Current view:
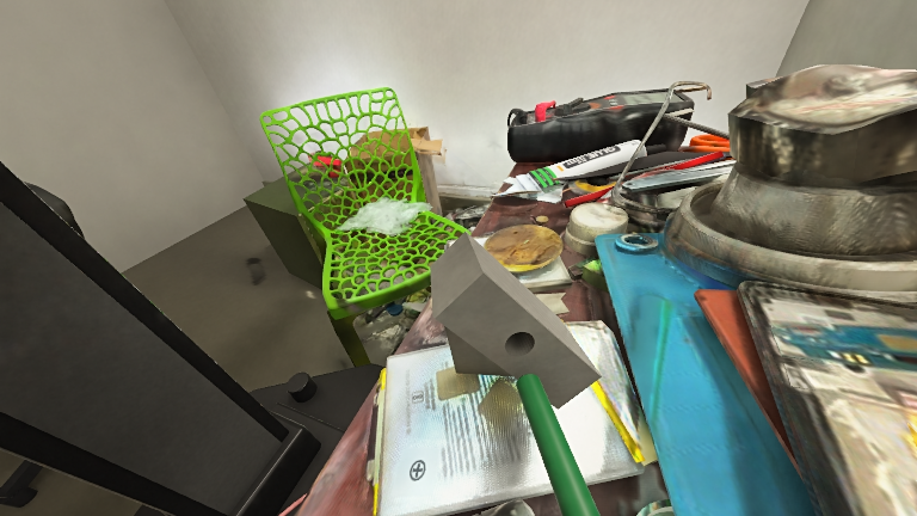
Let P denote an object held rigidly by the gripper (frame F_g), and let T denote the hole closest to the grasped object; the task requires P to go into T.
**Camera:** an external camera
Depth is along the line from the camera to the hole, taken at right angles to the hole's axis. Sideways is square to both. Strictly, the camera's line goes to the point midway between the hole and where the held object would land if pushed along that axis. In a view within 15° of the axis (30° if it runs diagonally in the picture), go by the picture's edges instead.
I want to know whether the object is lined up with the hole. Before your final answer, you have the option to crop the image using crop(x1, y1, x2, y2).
crop(420, 280, 630, 490)
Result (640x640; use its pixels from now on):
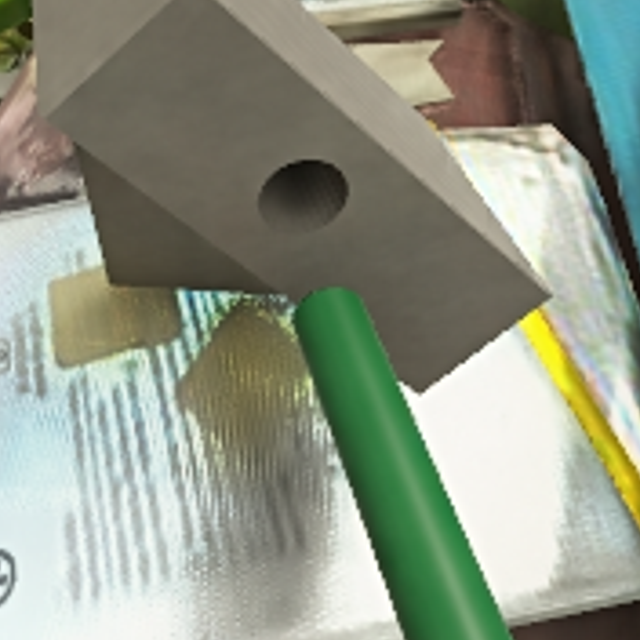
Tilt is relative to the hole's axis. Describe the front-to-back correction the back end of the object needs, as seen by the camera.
Leaning toward the camera
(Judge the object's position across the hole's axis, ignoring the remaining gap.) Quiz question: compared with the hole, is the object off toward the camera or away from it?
Away from it
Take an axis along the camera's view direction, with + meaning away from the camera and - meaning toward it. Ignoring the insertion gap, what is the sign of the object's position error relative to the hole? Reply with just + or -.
+
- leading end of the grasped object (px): (324, 307)
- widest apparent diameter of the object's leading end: 74 px
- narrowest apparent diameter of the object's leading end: 45 px
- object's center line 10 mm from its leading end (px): (369, 419)
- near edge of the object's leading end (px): (315, 286)
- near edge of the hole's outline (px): (288, 164)
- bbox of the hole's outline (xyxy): [257, 159, 347, 234]
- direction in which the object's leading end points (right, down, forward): [-0.15, -0.51, 0.85]
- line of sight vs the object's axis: 56.8 degrees
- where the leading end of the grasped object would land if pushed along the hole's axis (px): (307, 266)
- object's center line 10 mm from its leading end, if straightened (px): (367, 409)
